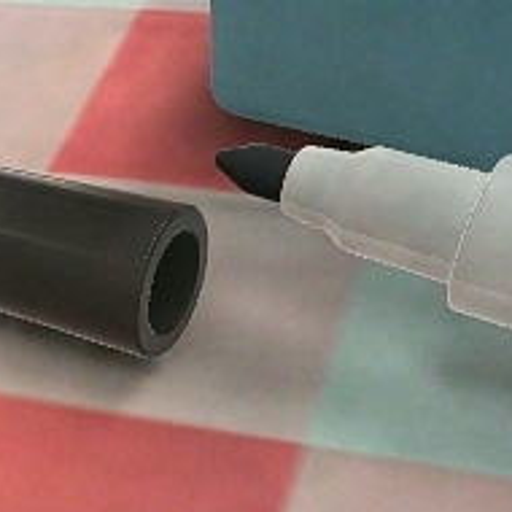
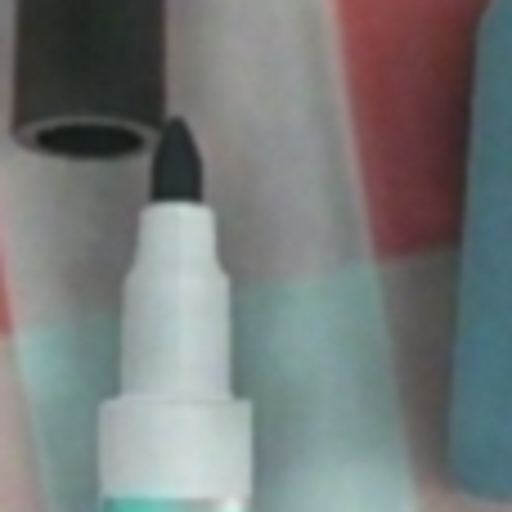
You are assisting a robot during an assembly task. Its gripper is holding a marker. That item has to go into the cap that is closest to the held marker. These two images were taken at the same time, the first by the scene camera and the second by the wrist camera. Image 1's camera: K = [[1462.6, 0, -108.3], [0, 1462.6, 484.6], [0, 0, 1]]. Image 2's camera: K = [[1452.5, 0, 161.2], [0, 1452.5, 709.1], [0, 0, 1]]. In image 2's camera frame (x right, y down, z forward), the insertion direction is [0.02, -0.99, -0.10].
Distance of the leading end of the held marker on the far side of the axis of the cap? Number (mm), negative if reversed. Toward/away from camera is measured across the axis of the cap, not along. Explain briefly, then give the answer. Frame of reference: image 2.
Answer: Image 2: leading end at [177, 117], cap at [89, 140]
Image 1: leading end at [216, 157], cap at [174, 283]
Let g be the gap along the axis, d the offset away from image 2's camera, and s the offset to the right in image 2
s ≈ 8.5 mm
In image 2 it looks -2.2 mm out along the axis: 0.96 g + 0.27 d - 0.01 s = -2.2
In image 1 it looks -13.1 mm across the axis (down is positive): 0.75 d - 0.66 s = -13.1
Solving: g = 0.6 mm, d = -10.0 mm
=> -10.0
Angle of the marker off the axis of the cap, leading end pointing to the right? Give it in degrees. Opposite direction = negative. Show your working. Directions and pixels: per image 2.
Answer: Leading end at [177, 117]
30 mm back along its center line: [176, 439]
If it were straight, that would be at [171, 437]
The difference has a component of 5.3 px to the right
At about 10.2 px/mm, that's 5.3 / 10.2 = 0.5 mm
Its back end leans asin(0.5 / 30) = 1° that way, so its leading end points to the left
=> -1
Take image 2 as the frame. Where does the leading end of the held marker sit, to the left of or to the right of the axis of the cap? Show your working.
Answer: Leading end at [177, 117], cap at [89, 140]
Gap along the axis ≈ 0.6 mm
Pushed straight in, it lands at [177, 111]
Its miss has a component of 86.8 px to the right
Scale that way ≈ 10.17 px/mm
Offset = 86.8 / 10.17 = 8.5 mm
=> right
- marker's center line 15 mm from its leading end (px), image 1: [360, 198]
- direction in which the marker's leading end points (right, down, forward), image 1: [-0.83, -0.36, 0.43]
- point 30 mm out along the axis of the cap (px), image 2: [86, 439]
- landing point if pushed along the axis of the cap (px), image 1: [211, 156]
